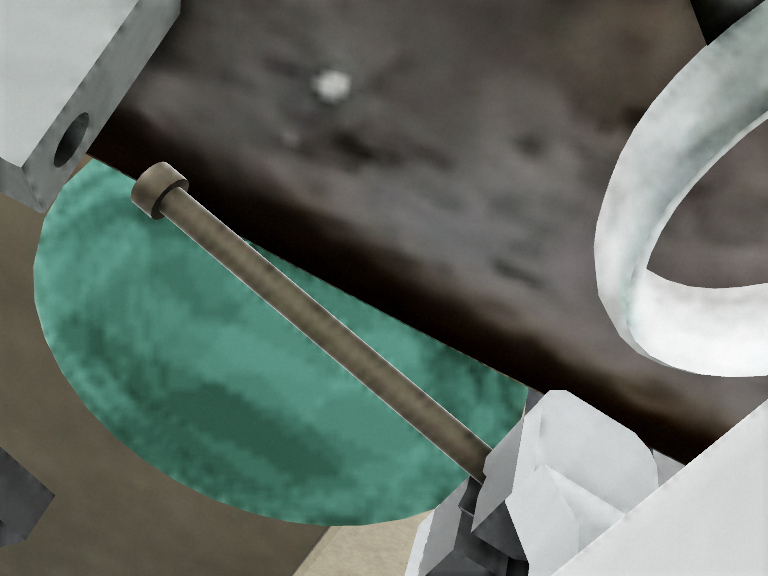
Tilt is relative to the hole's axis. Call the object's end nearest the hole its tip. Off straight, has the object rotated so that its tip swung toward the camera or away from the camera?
Away from the camera
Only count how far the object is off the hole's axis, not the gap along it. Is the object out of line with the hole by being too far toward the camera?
No
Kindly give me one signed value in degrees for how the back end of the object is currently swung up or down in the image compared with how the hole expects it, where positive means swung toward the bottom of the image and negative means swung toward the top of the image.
+11°
